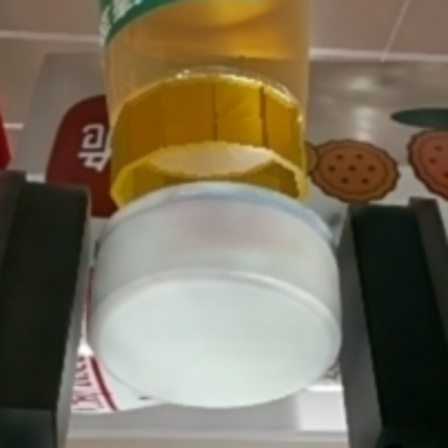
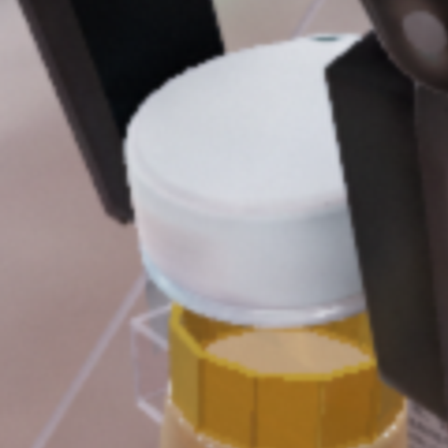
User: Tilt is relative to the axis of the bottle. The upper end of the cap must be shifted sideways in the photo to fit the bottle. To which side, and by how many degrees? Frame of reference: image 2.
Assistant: Right, 6°
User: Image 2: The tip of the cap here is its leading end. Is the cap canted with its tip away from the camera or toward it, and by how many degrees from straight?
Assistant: Tip away from the camera, 10°
